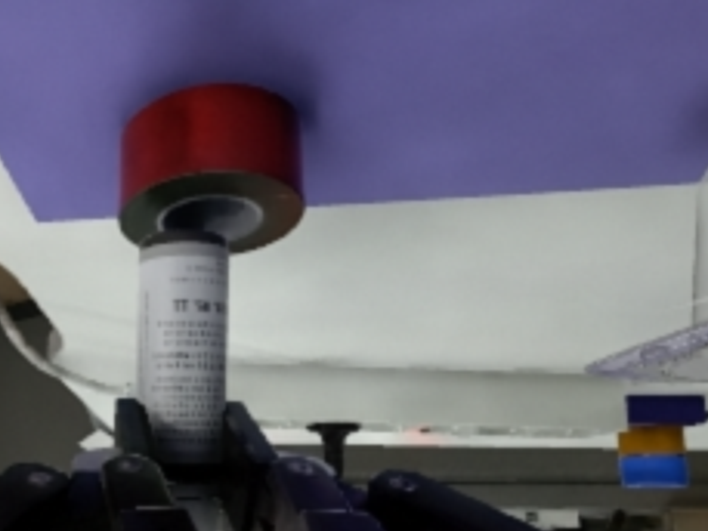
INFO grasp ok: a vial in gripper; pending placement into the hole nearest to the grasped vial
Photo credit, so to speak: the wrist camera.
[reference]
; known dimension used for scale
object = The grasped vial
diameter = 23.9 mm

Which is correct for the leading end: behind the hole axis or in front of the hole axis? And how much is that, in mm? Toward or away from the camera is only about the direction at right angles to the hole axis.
11.4 mm in front
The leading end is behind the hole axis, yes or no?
No
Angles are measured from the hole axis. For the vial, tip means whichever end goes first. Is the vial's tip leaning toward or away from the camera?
It's leaning toward the camera.
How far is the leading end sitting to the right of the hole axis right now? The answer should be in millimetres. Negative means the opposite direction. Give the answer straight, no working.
-6.8
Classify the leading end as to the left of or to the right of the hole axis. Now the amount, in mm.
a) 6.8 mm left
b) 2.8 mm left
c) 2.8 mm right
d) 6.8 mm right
a
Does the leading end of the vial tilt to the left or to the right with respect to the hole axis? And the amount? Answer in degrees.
1 degree right
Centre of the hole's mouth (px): (209,222)
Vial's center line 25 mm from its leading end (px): (181,333)
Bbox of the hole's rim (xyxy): [161, 198, 257, 242]
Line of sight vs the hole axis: 63 degrees
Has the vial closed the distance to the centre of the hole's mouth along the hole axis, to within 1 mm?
No
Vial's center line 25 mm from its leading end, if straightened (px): (182,329)
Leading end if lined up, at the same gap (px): (209,256)
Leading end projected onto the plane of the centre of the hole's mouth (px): (184,203)
